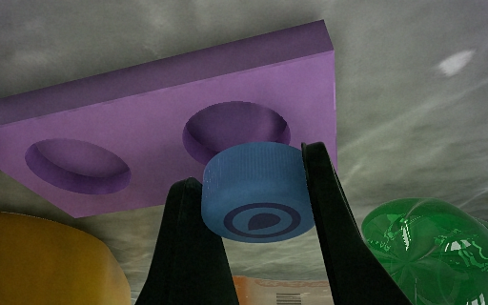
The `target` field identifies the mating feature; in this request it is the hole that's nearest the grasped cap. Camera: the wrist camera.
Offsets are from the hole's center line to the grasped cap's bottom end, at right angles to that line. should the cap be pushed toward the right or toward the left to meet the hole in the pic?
toward the left
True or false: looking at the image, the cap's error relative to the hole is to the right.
True
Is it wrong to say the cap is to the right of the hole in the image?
No
